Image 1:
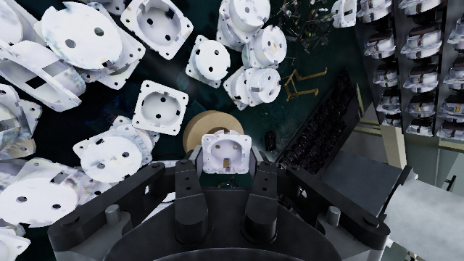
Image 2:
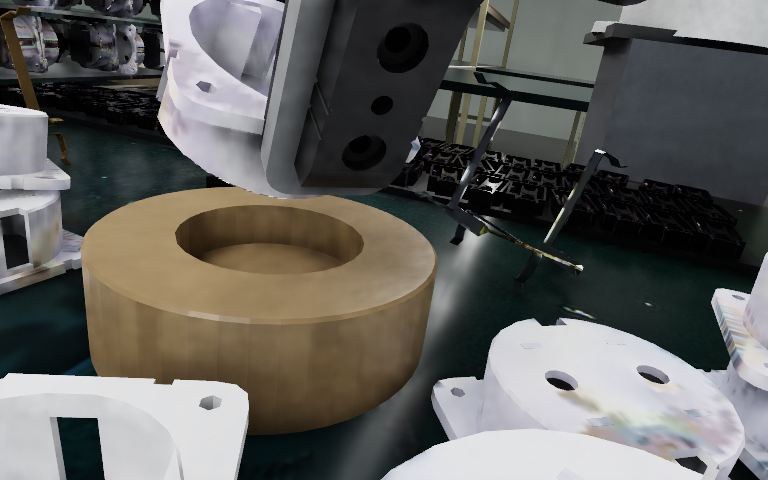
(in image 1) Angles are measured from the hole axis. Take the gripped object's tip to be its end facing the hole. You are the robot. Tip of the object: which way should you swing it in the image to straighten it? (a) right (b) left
b
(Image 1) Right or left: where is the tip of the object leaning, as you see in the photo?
right
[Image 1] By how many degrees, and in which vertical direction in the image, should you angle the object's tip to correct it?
10° down
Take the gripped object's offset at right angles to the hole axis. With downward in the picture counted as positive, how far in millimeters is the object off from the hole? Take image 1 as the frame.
-4 mm
